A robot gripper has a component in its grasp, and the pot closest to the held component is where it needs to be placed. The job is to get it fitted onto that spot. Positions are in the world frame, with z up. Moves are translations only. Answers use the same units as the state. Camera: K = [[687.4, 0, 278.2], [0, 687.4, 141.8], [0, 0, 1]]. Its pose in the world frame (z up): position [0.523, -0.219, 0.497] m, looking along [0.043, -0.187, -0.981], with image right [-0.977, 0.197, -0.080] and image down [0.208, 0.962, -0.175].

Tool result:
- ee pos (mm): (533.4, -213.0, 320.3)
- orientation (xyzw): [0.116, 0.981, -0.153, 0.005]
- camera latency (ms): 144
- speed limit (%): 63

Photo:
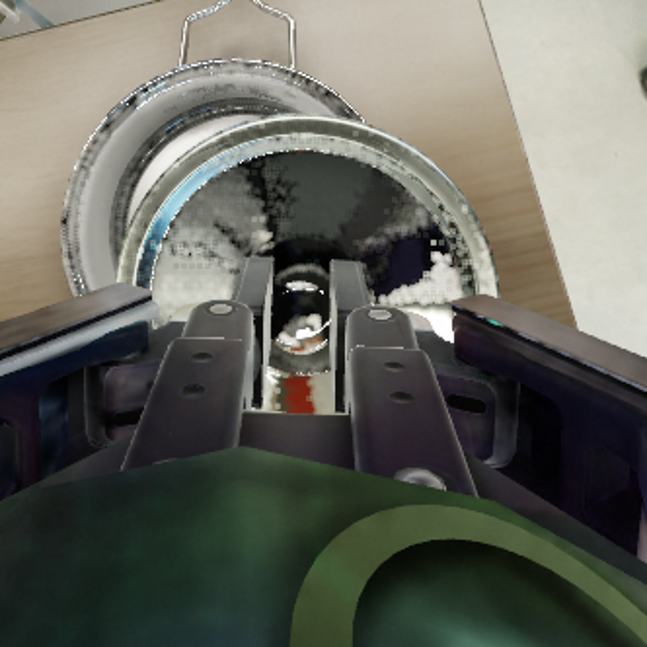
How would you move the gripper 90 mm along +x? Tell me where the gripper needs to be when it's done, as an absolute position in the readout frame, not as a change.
(623.4, -213.0, 320.3)
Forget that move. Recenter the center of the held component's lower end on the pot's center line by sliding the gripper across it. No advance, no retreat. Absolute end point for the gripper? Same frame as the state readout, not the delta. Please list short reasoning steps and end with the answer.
Now at (533.4, -213.0, 320.3)
Move by (17.3, -25.2, 0.0)
x: 533.4 + 17.3 = 550.7
y: -213.0 - 25.2 = -238.2
z: 320.3 + 0.0 = 320.3
Final answer: (550.7, -238.2, 320.3)
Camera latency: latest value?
144 ms
